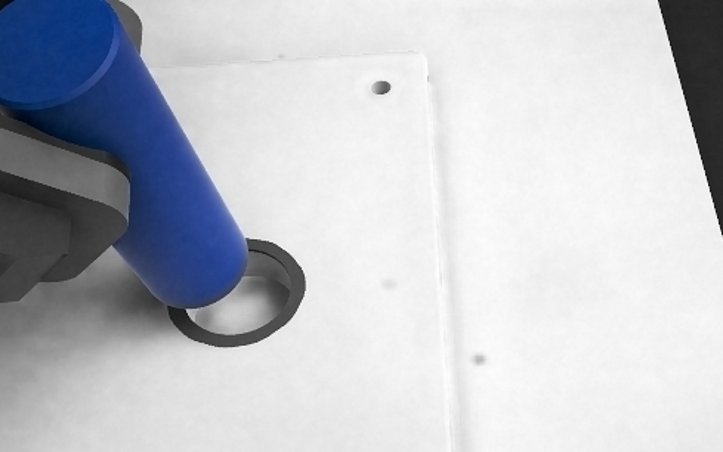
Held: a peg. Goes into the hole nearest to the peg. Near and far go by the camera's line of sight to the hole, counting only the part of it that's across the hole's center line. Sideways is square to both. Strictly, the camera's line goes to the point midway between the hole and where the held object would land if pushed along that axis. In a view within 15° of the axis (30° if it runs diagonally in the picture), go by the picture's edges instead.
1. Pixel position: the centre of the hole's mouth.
(237, 290)

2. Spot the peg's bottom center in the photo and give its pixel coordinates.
(196, 262)

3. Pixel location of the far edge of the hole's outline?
(222, 252)

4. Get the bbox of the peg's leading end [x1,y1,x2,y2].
[144, 215, 249, 310]

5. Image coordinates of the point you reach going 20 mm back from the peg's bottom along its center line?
(147, 190)

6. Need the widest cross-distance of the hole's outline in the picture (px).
109

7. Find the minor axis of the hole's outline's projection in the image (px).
84

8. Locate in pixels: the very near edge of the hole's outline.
(252, 331)

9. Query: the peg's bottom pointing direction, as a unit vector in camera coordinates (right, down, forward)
[0.11, 0.38, 0.92]

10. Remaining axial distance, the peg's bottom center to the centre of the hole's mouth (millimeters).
8.9 mm

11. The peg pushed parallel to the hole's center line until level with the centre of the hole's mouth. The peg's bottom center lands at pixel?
(210, 297)

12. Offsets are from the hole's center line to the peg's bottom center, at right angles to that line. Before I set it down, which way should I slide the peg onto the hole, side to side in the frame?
Right

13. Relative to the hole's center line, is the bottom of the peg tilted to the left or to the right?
right

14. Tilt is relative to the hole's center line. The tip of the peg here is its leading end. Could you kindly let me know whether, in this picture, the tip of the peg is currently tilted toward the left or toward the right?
The tip is tilted toward the right.

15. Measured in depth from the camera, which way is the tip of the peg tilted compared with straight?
Away from the camera
